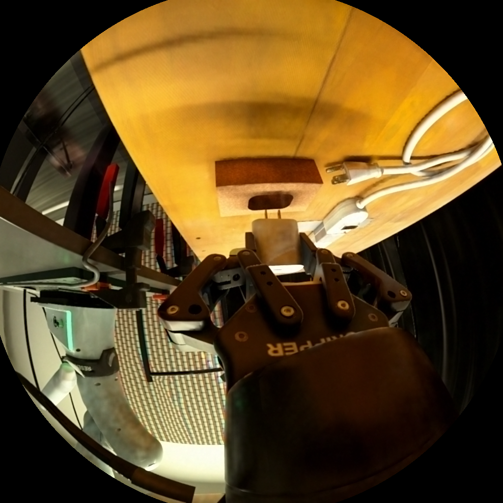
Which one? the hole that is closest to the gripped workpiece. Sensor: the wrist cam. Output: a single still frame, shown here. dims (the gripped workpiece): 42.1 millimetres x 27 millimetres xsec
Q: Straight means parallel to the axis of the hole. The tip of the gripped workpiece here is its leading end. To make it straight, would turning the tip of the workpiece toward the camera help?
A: Yes
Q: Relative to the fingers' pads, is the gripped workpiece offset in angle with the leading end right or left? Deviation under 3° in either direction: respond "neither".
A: neither
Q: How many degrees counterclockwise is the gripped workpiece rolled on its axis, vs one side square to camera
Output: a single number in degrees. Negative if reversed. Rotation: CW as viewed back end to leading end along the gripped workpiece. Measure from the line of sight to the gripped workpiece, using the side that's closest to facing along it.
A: -13
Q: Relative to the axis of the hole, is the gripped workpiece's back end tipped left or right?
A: Left
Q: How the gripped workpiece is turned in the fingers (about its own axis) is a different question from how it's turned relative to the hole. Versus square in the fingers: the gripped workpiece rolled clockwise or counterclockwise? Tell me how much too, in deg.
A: Clockwise, 2°
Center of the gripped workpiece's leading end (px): (272, 210)
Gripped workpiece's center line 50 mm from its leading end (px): (277, 261)
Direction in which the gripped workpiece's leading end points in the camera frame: [-0.04, -0.95, 0.31]
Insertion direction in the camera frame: [-0.13, -0.96, 0.27]
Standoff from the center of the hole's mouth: 7.9 mm
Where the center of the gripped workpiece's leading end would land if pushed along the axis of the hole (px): (270, 203)
